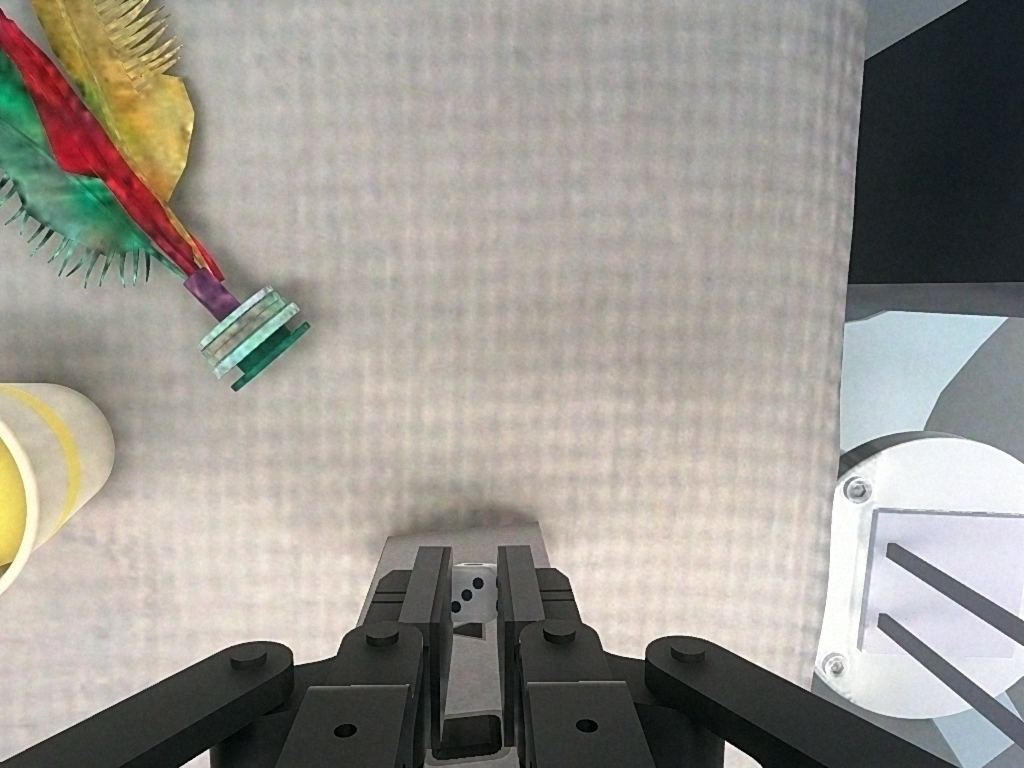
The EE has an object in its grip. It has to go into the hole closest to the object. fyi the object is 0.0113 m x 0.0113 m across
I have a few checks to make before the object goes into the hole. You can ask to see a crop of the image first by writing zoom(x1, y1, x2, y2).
zoom(380, 498, 650, 768)
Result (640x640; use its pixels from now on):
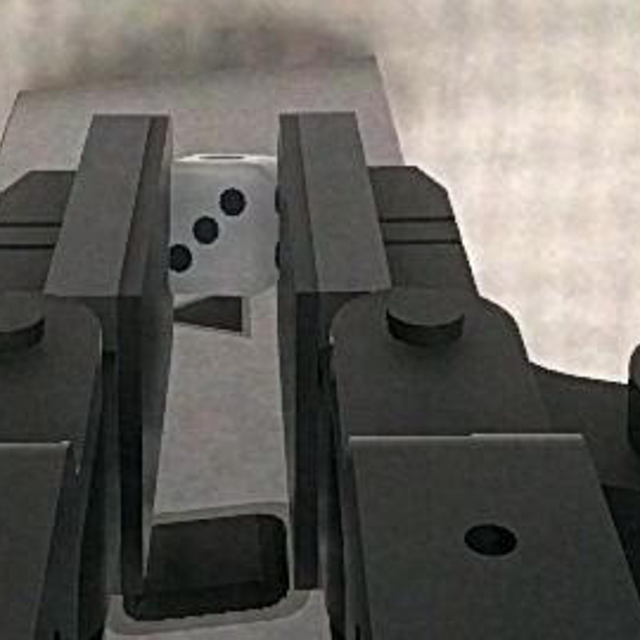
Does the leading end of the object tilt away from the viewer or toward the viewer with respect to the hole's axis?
toward
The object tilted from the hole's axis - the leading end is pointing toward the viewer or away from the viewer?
toward
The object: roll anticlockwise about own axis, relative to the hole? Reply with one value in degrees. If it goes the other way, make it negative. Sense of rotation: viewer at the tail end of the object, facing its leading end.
-13.5
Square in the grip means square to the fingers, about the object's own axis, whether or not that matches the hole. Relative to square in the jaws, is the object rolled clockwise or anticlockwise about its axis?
clockwise
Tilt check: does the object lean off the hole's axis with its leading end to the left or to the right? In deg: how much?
6.2° left
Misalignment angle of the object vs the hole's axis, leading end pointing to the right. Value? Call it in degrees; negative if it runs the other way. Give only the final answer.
-6.2
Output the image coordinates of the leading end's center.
(222, 289)
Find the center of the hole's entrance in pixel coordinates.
(206, 564)
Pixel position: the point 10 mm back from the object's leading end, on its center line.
(222, 172)
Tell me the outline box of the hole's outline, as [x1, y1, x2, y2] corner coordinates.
[120, 509, 290, 624]
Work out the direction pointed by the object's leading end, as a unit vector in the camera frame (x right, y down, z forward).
[0.01, 0.99, -0.16]
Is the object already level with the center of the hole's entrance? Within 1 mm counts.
no
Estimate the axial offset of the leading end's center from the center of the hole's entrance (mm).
25.7
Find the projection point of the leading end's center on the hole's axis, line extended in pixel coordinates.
(178, 293)
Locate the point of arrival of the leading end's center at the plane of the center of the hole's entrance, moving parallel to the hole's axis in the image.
(249, 560)
